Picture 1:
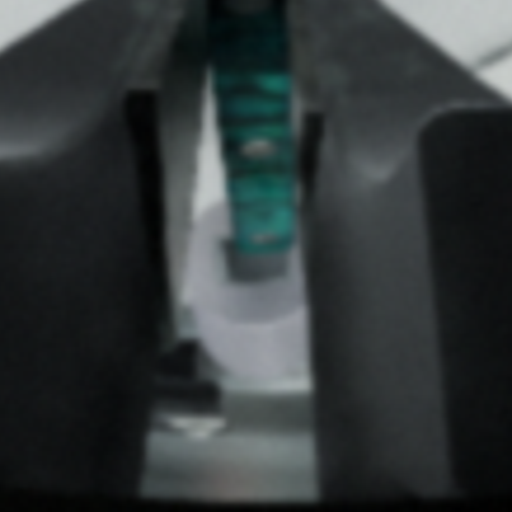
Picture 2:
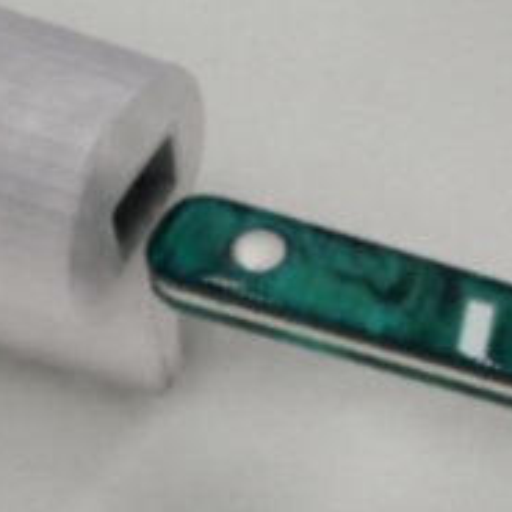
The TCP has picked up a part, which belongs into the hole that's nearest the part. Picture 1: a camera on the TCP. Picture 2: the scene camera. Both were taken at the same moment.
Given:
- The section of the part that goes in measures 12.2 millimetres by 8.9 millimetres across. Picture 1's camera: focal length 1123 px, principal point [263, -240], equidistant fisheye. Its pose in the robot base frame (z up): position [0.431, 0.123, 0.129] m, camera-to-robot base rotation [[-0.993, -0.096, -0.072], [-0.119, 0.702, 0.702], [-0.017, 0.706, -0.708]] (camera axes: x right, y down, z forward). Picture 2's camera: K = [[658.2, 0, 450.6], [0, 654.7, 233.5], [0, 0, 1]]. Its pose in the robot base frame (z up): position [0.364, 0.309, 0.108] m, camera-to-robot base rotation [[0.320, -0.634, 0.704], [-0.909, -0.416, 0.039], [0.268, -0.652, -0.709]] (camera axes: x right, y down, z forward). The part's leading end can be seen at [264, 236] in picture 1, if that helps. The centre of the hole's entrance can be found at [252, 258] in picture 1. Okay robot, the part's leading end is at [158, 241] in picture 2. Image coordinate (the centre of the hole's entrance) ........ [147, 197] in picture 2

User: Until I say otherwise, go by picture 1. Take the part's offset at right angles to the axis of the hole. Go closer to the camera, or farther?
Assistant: Closer.
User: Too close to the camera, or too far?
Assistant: Too far.
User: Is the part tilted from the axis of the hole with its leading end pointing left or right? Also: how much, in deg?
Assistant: 1° left
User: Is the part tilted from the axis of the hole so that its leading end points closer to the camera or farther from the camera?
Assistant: farther
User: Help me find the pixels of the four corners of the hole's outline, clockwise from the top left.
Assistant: [220, 238], [283, 234], [286, 278], [221, 282]
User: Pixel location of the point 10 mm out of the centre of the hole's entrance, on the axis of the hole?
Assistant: [250, 241]
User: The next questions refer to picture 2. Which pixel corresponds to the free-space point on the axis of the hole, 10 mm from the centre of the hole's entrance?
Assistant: [233, 225]
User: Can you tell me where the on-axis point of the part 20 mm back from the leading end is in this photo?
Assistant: [326, 292]
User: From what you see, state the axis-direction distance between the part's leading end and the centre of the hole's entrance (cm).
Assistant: 0.23
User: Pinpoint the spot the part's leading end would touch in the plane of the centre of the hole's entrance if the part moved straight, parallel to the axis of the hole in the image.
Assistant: [139, 235]
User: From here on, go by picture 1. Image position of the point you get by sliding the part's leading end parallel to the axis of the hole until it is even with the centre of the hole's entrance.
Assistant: [264, 240]
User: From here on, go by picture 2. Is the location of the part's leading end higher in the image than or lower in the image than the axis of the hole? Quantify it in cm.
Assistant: 0.44 cm lower
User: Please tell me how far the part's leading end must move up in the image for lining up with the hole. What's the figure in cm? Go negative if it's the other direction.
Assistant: +0.44
